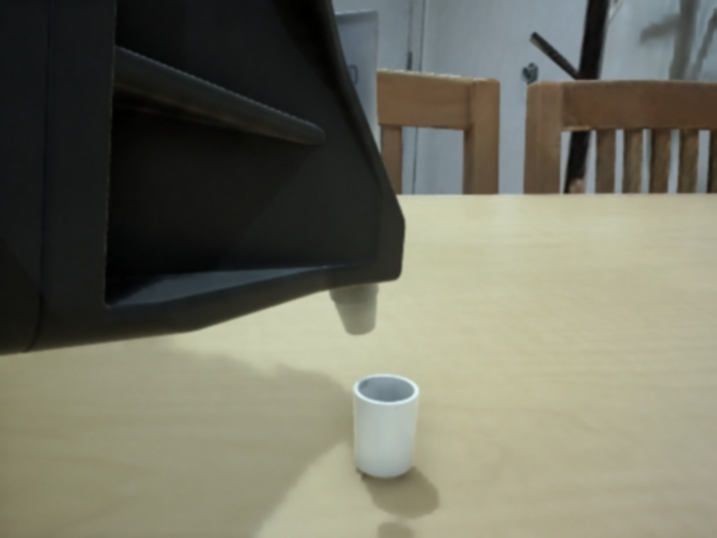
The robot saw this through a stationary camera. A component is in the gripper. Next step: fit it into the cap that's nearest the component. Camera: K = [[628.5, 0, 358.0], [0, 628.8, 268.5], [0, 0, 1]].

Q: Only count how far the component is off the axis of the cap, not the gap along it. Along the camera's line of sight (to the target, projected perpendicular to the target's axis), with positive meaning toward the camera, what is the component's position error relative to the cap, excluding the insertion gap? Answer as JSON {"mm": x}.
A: {"mm": 2.8}

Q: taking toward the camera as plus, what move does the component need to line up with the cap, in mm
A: -2.8 mm

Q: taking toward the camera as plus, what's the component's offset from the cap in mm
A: +2.8 mm

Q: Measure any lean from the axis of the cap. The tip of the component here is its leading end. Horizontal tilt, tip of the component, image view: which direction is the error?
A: Right

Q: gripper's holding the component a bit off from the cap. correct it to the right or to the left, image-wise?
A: to the right

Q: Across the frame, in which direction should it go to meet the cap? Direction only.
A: right

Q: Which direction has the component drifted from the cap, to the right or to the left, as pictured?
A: It has drifted to the left.

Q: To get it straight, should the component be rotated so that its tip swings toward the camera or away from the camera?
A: Toward the camera
